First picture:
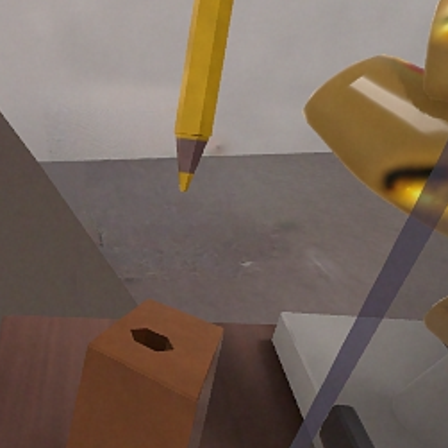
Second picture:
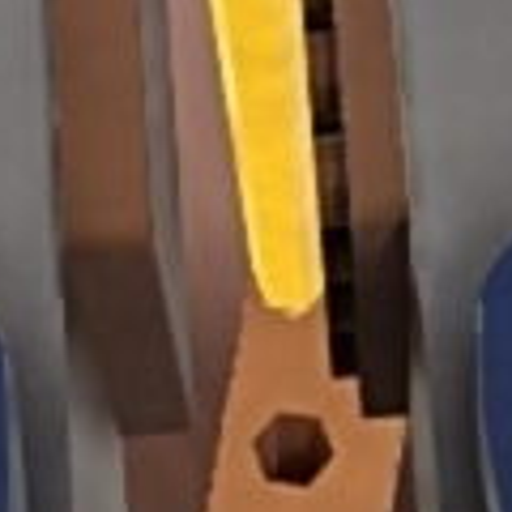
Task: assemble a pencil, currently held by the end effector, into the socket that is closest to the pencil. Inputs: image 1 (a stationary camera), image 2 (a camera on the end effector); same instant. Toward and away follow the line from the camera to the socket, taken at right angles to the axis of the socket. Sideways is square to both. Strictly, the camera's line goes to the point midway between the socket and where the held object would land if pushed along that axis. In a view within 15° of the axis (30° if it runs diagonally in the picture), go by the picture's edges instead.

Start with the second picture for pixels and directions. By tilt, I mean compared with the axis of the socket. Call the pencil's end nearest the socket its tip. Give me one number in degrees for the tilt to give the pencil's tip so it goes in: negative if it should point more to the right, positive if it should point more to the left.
+3°
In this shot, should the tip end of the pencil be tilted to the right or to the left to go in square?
It should be tilted to the left.
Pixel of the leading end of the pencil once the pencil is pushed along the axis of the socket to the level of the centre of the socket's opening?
[291, 421]
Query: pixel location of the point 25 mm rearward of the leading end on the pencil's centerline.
[287, 233]
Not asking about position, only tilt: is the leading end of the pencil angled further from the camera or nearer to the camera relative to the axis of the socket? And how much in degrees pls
Further, 6°
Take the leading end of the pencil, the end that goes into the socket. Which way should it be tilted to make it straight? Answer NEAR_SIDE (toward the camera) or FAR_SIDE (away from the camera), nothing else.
NEAR_SIDE
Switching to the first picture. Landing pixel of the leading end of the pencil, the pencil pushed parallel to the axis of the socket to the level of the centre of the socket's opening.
[152, 332]
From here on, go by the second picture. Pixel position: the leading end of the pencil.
[296, 311]
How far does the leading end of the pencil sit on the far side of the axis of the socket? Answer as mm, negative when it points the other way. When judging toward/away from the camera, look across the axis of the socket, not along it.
3.3
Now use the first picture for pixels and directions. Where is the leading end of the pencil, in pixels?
[183, 191]
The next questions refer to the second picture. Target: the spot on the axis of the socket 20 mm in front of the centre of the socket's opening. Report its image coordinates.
[295, 382]
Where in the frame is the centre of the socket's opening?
[293, 449]
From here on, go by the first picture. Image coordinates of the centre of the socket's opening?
[151, 339]
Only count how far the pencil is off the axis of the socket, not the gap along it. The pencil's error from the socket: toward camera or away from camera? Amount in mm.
Away from camera, 3.3 mm.
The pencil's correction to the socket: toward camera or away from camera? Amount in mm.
Toward camera, 3.3 mm.
